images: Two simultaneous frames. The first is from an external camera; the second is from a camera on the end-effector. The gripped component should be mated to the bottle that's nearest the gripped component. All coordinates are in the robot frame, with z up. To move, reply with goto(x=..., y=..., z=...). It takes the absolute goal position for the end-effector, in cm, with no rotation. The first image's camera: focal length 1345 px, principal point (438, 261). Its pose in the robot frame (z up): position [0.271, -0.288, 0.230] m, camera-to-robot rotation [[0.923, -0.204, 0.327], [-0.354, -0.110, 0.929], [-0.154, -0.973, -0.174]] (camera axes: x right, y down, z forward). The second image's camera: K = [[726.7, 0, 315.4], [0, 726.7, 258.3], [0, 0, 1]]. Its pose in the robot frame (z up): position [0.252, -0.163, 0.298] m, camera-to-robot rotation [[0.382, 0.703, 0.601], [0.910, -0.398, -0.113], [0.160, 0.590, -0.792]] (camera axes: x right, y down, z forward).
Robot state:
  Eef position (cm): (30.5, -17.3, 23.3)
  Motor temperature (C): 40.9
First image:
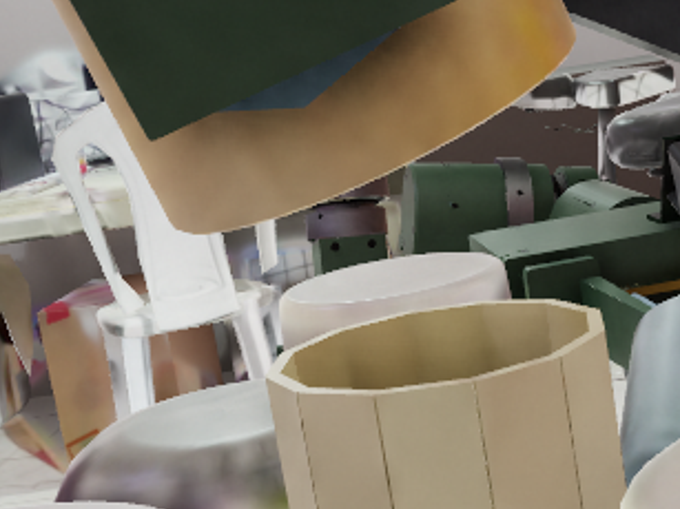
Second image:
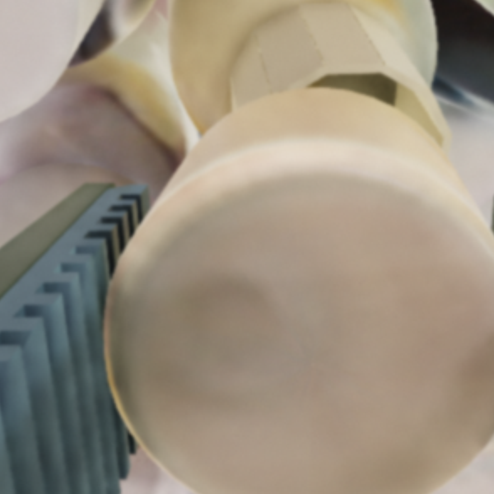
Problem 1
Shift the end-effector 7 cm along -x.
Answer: goto(x=23.5, y=-17.3, z=23.3)
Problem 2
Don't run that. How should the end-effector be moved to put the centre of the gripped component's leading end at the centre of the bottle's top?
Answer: goto(x=31.0, y=-16.6, z=21.1)
